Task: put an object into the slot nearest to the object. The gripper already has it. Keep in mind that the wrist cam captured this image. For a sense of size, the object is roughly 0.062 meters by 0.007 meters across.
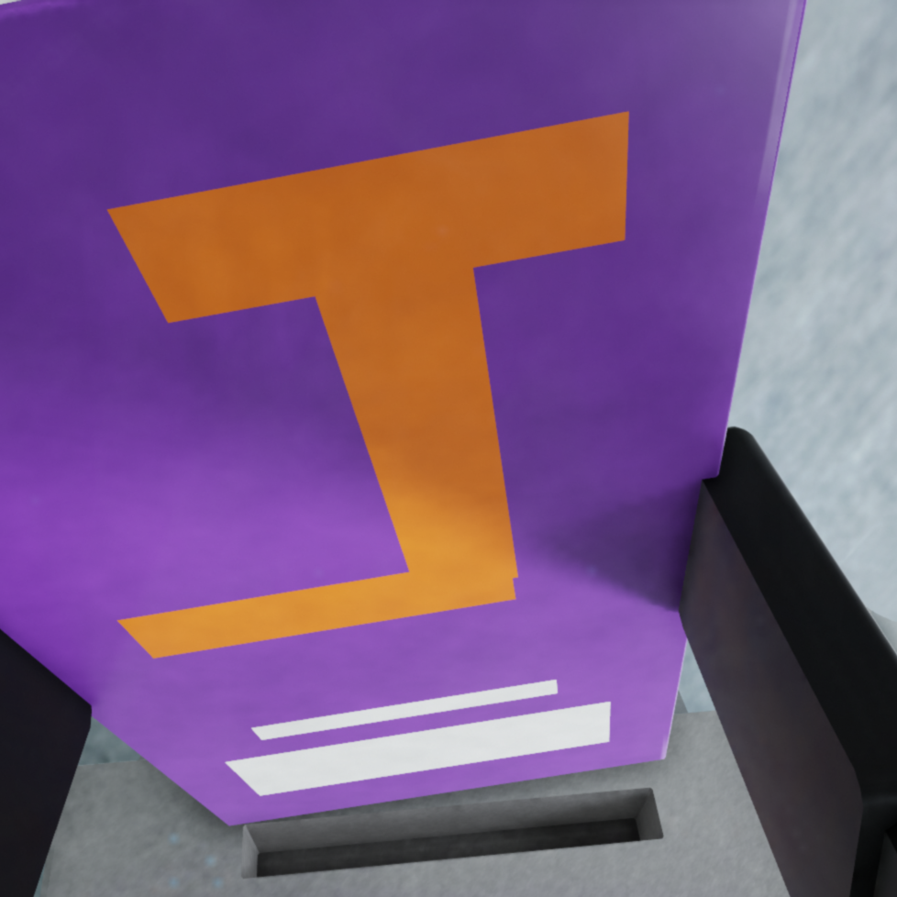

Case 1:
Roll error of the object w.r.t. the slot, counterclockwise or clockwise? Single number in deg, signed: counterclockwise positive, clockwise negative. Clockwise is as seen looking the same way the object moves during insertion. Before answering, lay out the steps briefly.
Across its leading end, its midline runs from (228, 801) to (659, 734)
Matched to the slot, that would run from (228, 798) to (660, 737)
So it's rolled about 1° counterclockwise
Answer: 1

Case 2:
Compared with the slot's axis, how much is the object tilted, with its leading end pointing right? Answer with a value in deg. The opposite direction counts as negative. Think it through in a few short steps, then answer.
Leading end at (441, 768)
50 mm back along its center line: (371, 609)
If it were straight, that would be at (447, 584)
The difference has a component of 74.0 px left
At about 10.19 px/mm, that's 74.0 / 10.19 = 7.3 mm
Its back end leans asin(7.3 / 50) = 8° that way, so its leading end points right
Answer: 8

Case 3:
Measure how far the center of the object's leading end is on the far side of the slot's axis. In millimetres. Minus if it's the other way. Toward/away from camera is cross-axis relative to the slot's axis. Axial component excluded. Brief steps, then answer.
Leading end at (441, 768), slot at (453, 831)
Gap along the axis ≈ 13.5 mm
Pushed straight in, it lands at (440, 800)
Its miss has a component of 30.3 px away from the camera
Scale that way ≈ 6.72 px/mm
Offset = 30.3 / 6.72 = 4.5 mm
Answer: 4.5

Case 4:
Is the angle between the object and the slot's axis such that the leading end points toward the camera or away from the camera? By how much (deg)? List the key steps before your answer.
Leading end at (441, 768)
50 mm back along its center line: (371, 609)
If it were straight, that would be at (447, 584)
The difference has a component of 25.7 px toward the camera
At about 8.9 px/mm, that's 25.7 / 8.9 = 2.9 mm
Its back end leans asin(2.9 / 50) = 3° that way, so its leading end points away from the camera
Answer: 3 degrees away

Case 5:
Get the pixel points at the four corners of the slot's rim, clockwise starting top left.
(243, 824), (652, 787), (664, 838), (241, 878)

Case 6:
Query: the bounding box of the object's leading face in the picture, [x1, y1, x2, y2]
[227, 710, 666, 826]

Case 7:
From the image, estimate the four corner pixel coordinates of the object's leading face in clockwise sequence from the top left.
(229, 777), (653, 710), (666, 759), (227, 826)

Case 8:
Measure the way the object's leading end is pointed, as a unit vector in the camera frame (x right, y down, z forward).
[0.14, 0.57, 0.81]

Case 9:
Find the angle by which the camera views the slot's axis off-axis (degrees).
17

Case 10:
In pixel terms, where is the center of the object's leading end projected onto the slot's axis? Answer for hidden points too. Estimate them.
(455, 801)
